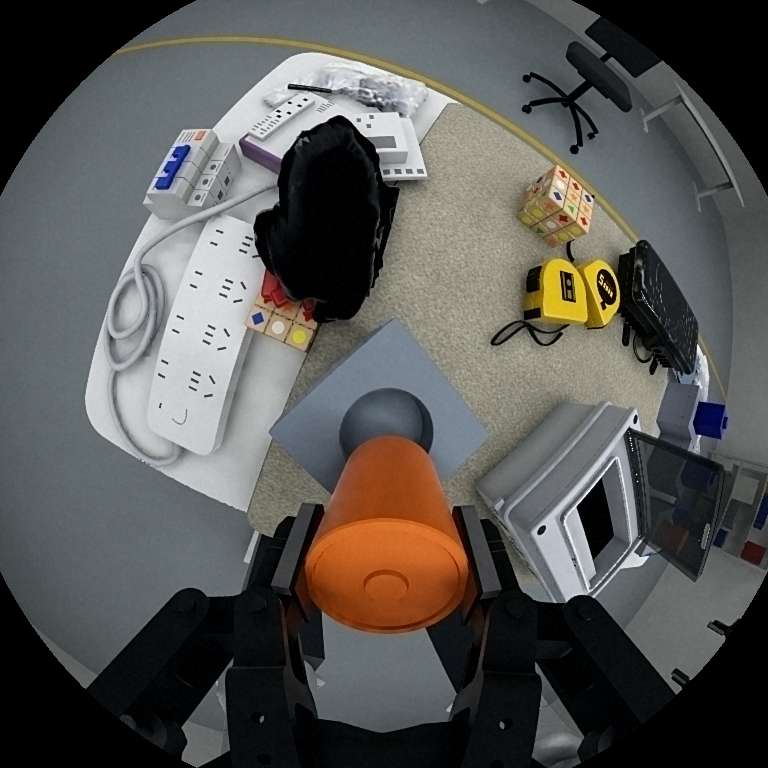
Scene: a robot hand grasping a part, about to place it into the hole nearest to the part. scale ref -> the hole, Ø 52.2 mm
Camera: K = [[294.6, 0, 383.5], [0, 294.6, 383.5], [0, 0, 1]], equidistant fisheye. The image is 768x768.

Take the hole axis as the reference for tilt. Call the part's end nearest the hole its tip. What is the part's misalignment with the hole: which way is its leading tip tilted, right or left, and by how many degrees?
Right, 13 degrees
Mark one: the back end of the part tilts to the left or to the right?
left
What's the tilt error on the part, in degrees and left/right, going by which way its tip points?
13° right
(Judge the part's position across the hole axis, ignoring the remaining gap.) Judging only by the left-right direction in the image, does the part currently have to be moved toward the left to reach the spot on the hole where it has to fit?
No
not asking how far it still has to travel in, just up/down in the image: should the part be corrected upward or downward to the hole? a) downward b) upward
b
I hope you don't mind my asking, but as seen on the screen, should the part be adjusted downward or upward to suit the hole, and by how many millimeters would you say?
Upward, 21 mm
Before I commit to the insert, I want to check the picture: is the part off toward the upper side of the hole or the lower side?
It's off toward the lower side in the picture.
